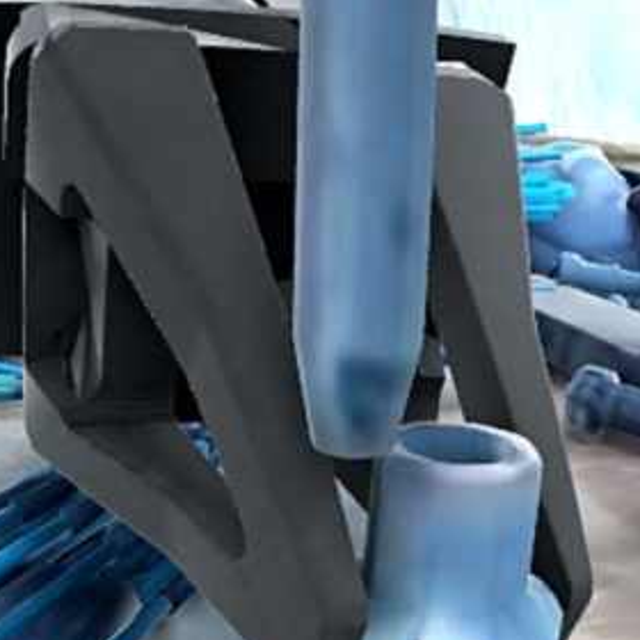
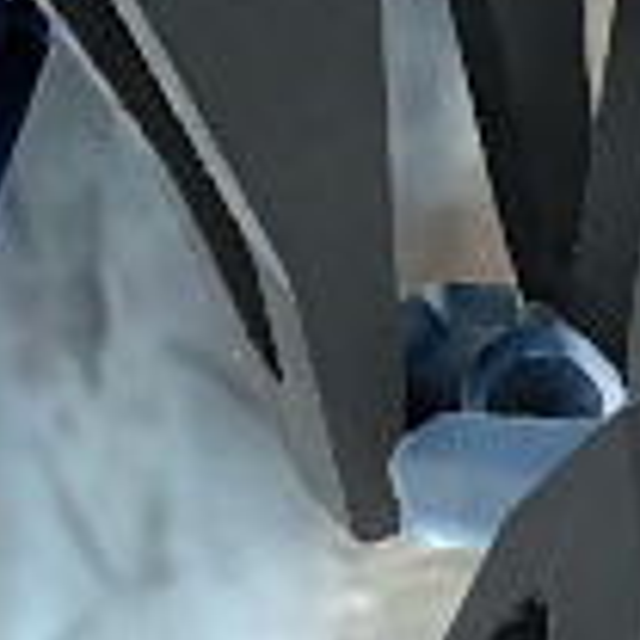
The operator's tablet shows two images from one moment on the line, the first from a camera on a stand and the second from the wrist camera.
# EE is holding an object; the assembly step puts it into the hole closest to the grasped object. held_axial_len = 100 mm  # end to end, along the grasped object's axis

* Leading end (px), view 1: (352, 444)
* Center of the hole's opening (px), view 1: (458, 445)
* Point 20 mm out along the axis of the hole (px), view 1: (474, 218)
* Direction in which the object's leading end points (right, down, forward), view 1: [-0.03, 0.98, 0.18]
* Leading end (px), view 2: (431, 471)
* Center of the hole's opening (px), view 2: (543, 417)
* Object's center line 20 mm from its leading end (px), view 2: (518, 481)
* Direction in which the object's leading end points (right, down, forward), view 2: [-0.33, 0.02, 0.94]
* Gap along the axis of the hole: 1.4 mm
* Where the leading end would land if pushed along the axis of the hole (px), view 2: (425, 471)
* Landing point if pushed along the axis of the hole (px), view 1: (351, 460)
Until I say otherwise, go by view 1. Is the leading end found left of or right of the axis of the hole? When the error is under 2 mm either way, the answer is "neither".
Left
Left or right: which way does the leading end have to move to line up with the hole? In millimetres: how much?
Right, 9.0 mm
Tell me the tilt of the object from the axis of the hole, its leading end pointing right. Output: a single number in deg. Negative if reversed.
0
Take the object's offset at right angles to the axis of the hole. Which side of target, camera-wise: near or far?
Near.
